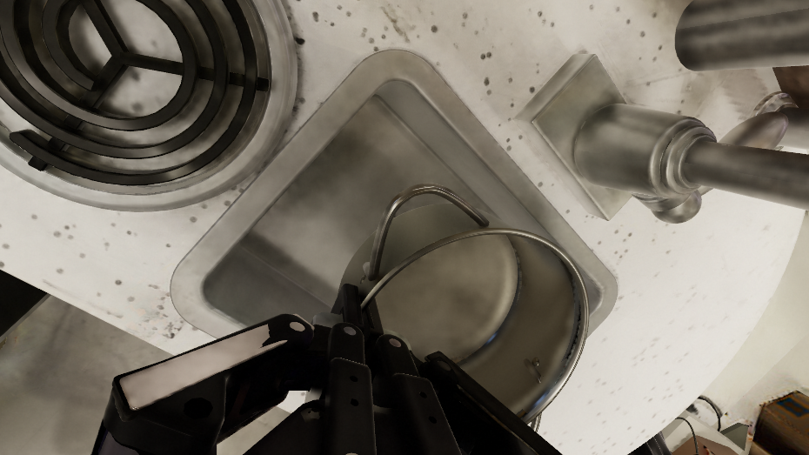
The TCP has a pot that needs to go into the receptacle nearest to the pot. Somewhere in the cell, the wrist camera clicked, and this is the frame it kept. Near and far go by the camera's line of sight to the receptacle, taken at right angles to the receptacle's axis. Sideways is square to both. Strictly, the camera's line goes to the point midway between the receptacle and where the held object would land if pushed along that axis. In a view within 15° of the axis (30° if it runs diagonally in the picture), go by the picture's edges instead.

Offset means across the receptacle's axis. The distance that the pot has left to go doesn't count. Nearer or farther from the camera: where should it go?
farther
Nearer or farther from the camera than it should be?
nearer
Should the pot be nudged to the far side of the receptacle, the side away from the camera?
Yes
